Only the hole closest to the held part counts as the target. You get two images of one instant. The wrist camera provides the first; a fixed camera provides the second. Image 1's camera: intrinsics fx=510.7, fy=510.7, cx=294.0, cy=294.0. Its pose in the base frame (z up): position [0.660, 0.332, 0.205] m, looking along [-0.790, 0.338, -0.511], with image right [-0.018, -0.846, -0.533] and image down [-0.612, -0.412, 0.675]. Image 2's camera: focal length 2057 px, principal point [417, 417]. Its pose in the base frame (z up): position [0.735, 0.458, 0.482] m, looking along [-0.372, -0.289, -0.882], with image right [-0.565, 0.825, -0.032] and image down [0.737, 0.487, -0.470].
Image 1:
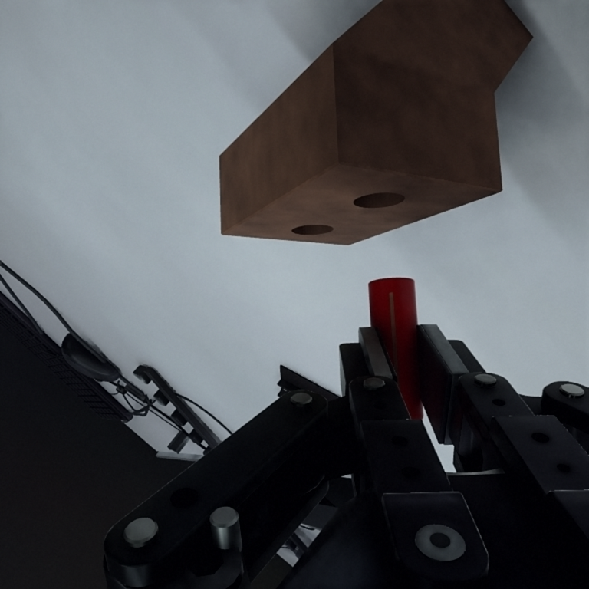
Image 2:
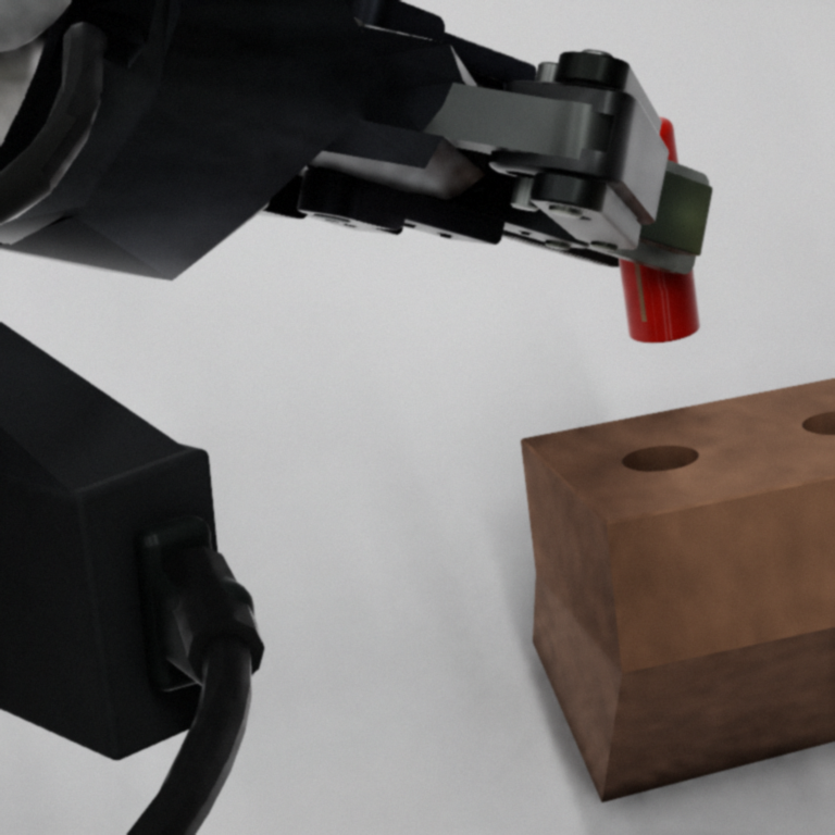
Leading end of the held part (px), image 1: [391, 281]
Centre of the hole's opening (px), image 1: [378, 200]
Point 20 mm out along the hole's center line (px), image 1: [382, 261]
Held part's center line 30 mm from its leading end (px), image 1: [397, 371]
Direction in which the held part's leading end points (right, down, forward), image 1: [-0.03, -0.98, 0.17]
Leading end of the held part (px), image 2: [664, 331]
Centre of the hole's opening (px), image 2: [660, 458]
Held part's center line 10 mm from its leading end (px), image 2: [658, 287]
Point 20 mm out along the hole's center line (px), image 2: [651, 369]
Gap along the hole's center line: 25.2 mm
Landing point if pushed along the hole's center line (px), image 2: [674, 442]
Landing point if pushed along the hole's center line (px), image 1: [386, 208]

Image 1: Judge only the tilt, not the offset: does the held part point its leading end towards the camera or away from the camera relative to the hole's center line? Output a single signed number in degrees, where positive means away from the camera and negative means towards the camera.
3

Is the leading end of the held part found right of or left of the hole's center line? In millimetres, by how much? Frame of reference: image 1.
Right, 2.4 mm

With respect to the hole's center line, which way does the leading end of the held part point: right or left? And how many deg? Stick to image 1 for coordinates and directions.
0°

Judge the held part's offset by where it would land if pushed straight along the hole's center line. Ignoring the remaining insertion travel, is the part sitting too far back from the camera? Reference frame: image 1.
Yes.

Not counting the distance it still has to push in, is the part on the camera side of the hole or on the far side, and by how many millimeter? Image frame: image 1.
On the far side, 10.5 mm.
